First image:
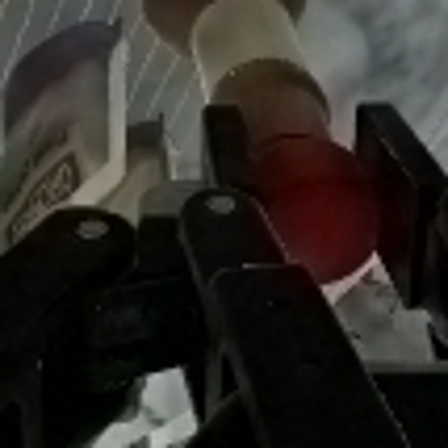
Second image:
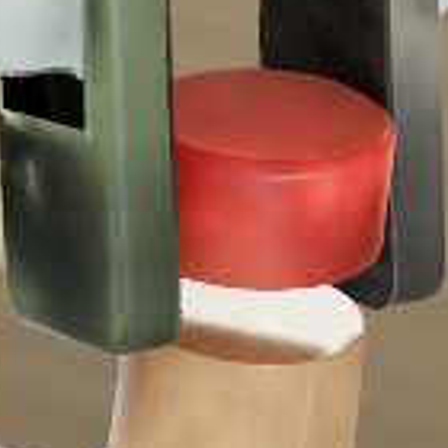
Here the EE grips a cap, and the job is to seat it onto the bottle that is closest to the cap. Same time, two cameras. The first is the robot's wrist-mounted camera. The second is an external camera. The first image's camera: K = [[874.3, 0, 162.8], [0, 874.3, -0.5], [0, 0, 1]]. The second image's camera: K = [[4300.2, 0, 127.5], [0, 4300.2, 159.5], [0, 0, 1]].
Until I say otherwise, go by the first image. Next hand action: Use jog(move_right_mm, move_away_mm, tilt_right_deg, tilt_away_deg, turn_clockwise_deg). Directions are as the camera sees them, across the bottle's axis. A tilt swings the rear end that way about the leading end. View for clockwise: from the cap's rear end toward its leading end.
jog(-2.1, 2.0, 2, 2, 0)
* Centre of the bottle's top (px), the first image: [286, 180]
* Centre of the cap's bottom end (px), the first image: [301, 191]
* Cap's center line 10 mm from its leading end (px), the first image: [310, 228]
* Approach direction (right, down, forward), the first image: [-0.06, -0.47, 0.88]
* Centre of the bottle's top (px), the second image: [246, 311]
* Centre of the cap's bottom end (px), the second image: [252, 236]
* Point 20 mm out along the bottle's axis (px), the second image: [268, 114]
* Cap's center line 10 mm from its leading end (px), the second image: [258, 137]
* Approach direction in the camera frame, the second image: [-0.09, 0.92, 0.39]
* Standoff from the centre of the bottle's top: 6.4 mm
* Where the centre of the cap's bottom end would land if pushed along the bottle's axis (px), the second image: [245, 298]
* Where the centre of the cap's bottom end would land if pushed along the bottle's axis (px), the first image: [294, 169]
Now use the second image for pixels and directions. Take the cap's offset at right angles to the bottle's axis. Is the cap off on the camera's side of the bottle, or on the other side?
the other side
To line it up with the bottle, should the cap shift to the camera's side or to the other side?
the camera's side
